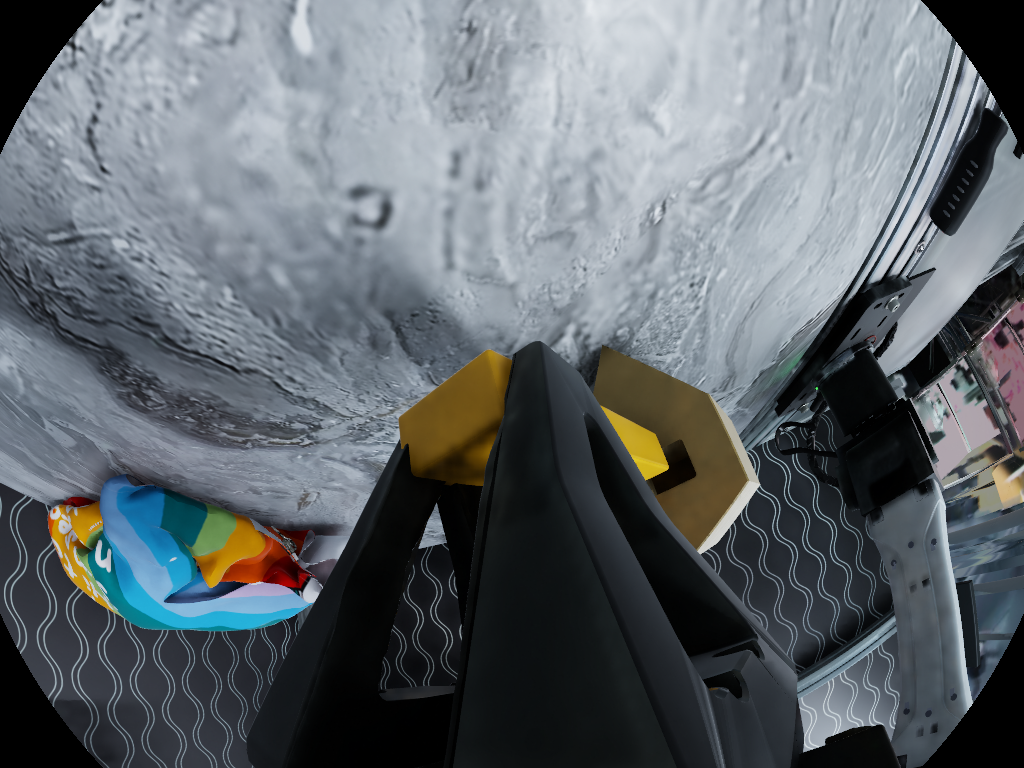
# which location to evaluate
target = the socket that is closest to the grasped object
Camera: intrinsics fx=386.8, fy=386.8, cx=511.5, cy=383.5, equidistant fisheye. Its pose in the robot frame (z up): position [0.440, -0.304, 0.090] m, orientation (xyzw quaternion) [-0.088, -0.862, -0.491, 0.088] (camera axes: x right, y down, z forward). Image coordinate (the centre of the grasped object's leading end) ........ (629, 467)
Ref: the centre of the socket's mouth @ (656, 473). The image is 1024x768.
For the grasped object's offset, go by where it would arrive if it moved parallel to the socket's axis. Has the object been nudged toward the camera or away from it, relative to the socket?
Away from it
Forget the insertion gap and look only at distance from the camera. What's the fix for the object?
Move it toward the camera.
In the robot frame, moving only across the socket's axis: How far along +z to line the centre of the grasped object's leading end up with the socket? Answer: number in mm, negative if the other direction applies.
+4
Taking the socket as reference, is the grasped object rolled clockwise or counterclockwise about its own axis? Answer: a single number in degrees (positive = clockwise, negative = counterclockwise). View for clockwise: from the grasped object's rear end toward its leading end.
0
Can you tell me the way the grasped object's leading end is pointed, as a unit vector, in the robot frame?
[-0.59, 0.81, 0.01]
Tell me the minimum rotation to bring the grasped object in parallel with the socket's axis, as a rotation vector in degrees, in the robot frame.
[0, 0, 1]
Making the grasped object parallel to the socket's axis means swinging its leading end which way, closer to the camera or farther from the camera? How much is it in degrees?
Closer, 1°
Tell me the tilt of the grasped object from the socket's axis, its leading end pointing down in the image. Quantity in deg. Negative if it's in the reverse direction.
+1
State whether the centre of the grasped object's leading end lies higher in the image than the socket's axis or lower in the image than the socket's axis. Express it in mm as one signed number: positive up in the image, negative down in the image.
+1
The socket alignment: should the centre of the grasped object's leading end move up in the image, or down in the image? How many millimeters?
Down, 1 mm
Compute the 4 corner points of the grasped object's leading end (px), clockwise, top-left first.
(592, 464), (655, 432), (670, 469), (604, 500)
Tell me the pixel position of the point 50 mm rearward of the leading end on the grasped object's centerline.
(556, 449)
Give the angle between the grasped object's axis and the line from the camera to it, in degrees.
23°
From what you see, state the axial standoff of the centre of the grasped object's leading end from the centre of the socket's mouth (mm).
12 mm
